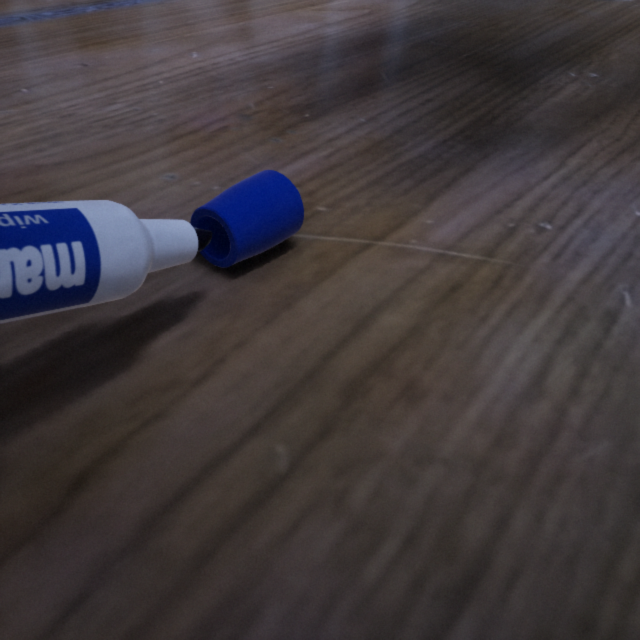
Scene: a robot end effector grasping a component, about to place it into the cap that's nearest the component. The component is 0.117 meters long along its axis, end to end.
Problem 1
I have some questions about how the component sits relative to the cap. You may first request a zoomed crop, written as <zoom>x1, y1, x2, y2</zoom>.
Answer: <zoom>80, 110, 330, 360</zoom>
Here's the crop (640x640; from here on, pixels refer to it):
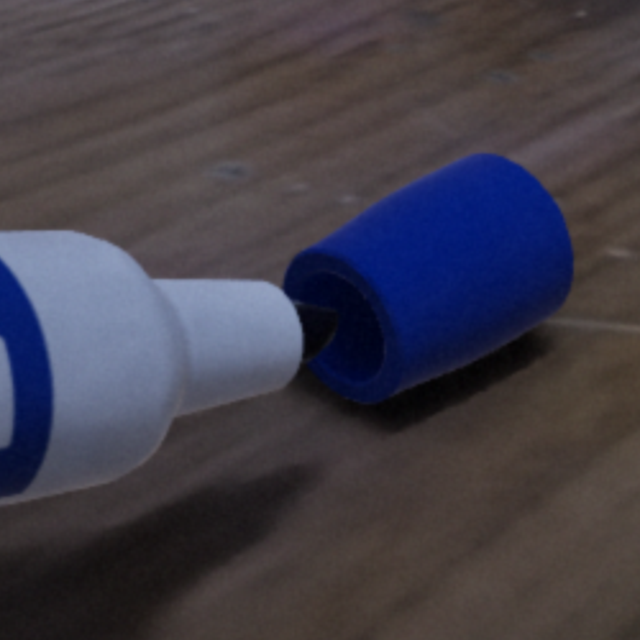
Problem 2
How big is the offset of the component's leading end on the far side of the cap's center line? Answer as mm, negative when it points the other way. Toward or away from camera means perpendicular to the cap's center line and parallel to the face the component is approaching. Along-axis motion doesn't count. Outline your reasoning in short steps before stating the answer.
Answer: Leading end at (334, 332), cap at (339, 328)
Gap along the axis ≈ 7.0 mm
Pushed straight in, it lands at (390, 302)
Its miss has a component of 57.8 px towards the camera
Scale that way ≈ 6.94 px/mm
Offset = 57.8 / 6.94 = 8.3 mm
So: -8.3
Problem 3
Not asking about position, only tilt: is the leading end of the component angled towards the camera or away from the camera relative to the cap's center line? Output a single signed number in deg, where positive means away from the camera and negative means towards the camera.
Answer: 11
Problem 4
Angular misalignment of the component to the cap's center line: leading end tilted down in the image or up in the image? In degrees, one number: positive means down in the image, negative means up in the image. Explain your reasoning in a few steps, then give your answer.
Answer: Leading end at (334, 332)
20 mm back along its center line: (149, 356)
If it were straight, that would be at (150, 431)
The difference has a component of 66.4 px up in the image
At about 13.53 px/mm, that's 66.4 / 13.53 = 4.9 mm
Its back end leans asin(4.9 / 20) = 14° that way, so its leading end points down in the image
So: 14
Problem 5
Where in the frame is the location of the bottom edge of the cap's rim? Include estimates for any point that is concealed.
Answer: (368, 380)
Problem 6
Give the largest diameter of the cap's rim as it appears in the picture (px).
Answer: 118 px
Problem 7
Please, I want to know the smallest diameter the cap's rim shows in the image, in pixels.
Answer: 70 px
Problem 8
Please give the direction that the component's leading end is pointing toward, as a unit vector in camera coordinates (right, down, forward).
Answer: [0.55, -0.19, 0.81]
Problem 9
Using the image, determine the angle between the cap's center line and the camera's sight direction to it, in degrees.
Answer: 53 degrees
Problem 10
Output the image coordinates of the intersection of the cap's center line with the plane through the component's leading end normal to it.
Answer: (283, 358)
